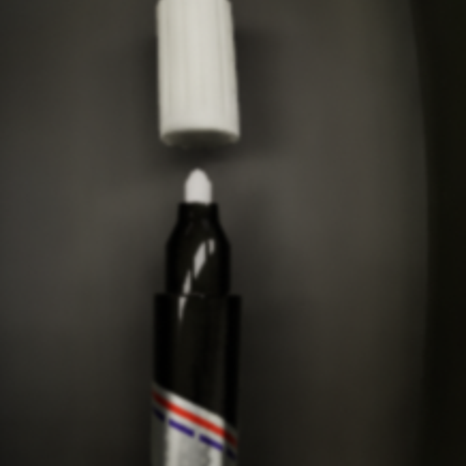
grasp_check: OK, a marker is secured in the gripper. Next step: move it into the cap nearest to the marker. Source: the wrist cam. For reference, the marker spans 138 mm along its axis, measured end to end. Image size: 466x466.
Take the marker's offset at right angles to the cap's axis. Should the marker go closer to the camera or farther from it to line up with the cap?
Farther
